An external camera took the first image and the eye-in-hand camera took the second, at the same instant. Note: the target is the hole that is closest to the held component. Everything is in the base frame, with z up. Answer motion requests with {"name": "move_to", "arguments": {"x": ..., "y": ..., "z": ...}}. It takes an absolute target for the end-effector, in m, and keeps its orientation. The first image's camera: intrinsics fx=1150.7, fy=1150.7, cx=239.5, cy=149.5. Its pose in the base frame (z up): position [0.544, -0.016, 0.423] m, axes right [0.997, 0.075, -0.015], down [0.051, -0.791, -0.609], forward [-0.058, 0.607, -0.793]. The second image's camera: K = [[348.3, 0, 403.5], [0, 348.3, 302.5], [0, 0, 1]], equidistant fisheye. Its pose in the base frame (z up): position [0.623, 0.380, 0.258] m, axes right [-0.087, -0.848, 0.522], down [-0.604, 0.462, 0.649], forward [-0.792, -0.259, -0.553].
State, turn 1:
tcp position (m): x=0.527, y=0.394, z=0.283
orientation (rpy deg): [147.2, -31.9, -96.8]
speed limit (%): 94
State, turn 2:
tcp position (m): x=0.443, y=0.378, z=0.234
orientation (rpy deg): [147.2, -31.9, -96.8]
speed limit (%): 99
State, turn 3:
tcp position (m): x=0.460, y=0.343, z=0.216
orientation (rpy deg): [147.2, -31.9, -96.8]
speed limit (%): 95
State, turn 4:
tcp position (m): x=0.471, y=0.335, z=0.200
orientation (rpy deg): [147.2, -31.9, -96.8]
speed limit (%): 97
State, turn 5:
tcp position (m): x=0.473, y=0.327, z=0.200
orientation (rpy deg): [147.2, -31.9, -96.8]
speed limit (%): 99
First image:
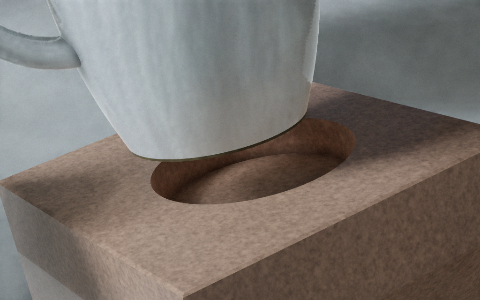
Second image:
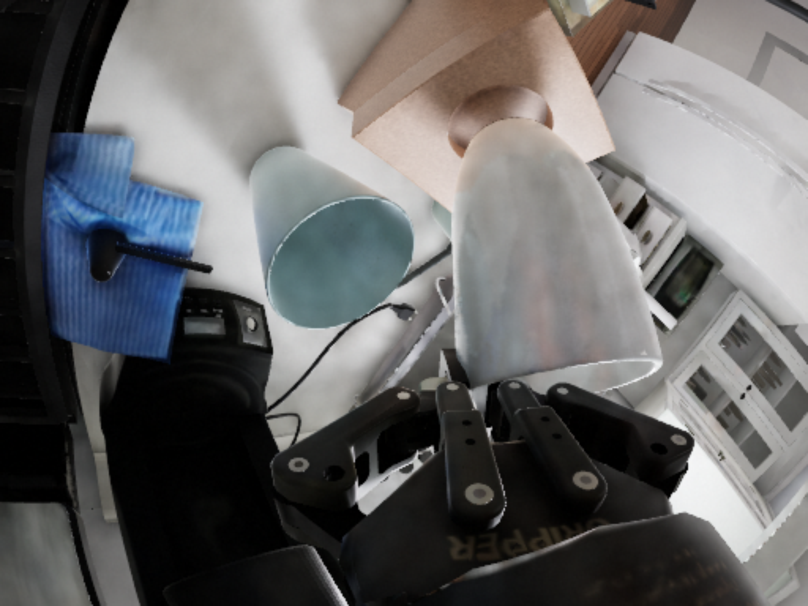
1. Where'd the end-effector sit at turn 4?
x=0.471, y=0.335, z=0.200

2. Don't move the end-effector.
{"name": "move_to", "arguments": {"x": 0.473, "y": 0.327, "z": 0.200}}
